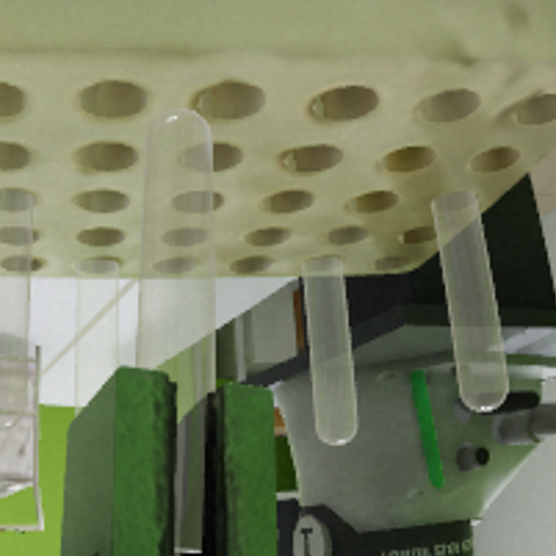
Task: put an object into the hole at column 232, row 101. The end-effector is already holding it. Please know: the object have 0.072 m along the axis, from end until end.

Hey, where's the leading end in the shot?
[179, 114]
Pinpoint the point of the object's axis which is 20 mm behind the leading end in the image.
[178, 215]
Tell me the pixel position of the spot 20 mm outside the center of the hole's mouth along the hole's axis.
[241, 206]
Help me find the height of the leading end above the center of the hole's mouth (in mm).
3.3
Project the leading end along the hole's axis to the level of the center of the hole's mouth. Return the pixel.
[178, 98]
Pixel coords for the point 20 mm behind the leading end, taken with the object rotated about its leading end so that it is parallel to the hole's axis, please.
[184, 222]
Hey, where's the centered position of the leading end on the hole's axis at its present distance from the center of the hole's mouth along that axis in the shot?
[234, 118]
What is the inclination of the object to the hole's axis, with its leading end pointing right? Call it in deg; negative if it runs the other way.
2
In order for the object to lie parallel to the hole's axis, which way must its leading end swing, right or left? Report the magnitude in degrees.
2° left
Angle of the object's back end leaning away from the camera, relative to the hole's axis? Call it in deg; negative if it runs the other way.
-8
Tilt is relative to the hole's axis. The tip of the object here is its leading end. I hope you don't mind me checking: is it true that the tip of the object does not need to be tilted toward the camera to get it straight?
No
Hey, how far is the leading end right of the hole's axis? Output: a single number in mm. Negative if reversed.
-9.4
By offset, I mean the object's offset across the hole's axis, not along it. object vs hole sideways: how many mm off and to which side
9.4 mm, left
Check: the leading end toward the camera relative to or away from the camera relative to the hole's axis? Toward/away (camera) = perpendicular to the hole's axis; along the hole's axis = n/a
toward
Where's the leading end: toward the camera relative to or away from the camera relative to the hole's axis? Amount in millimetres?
2.5 mm toward
